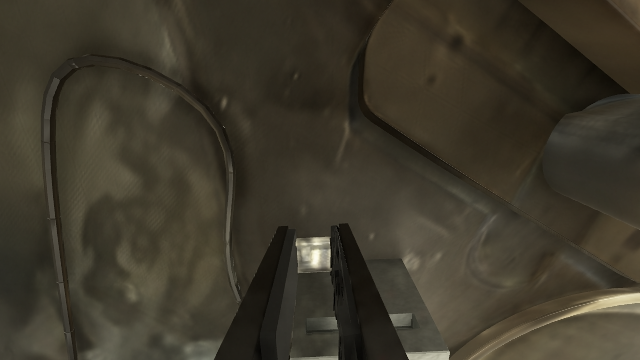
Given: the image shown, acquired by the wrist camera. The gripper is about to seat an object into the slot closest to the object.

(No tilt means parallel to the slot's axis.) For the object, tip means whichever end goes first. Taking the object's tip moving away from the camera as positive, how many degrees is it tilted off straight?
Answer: -6°
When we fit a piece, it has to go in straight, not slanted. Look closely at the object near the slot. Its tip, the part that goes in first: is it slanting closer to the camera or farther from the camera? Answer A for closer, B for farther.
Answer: A
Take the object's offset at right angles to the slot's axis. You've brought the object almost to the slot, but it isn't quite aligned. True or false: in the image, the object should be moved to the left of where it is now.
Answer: False
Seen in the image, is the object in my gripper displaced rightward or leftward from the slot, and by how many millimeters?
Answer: Leftward, 3.3 mm
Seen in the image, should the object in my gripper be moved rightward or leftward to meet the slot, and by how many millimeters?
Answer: Rightward, 3.3 mm
